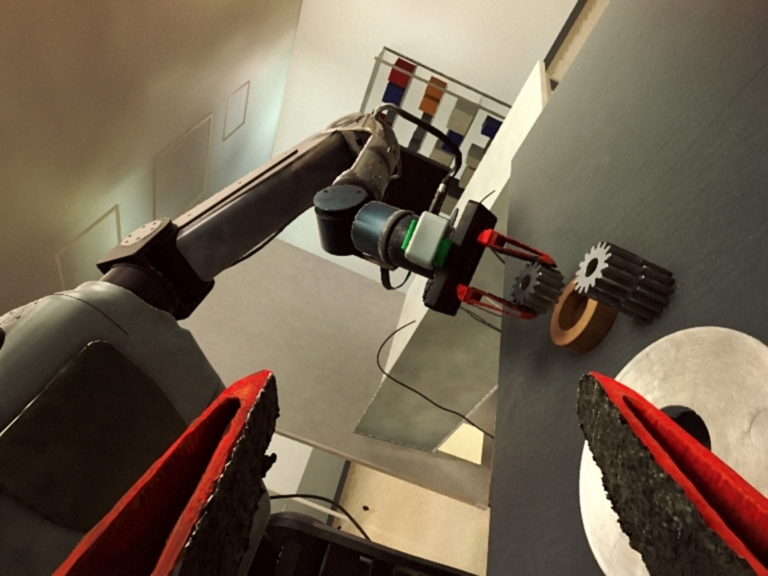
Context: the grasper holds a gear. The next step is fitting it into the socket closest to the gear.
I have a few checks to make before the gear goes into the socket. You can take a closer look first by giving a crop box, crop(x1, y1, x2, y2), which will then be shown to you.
crop(500, 240, 620, 360)
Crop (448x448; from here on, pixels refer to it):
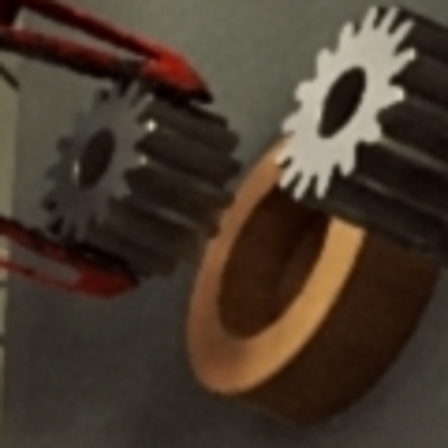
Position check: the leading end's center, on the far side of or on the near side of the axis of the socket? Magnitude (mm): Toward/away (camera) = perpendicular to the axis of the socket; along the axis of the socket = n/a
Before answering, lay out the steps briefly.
Leading end at (182, 198), socket at (272, 253)
Gap along the axis ≈ 24.4 mm
Pushed straight in, it lands at (273, 238)
Its miss has a component of 6.3 px to the far side
Scale that way ≈ 1.88 px/mm
Offset = 6.3 / 1.88 = 3.4 mm
Final answer: Far side, 3.4 mm
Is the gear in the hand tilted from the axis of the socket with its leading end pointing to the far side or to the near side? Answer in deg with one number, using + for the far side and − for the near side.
9
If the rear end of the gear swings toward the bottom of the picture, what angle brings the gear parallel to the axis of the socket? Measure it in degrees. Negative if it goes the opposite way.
0
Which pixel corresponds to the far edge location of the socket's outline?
(235, 236)
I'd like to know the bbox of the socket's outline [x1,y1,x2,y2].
[217, 168, 332, 339]
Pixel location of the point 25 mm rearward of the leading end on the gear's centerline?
(95, 159)
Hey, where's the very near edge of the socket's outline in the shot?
(313, 271)
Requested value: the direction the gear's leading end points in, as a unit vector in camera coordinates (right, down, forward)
[0.91, 0.37, 0.21]
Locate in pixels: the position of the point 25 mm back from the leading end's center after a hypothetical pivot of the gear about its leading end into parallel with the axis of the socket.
(89, 156)
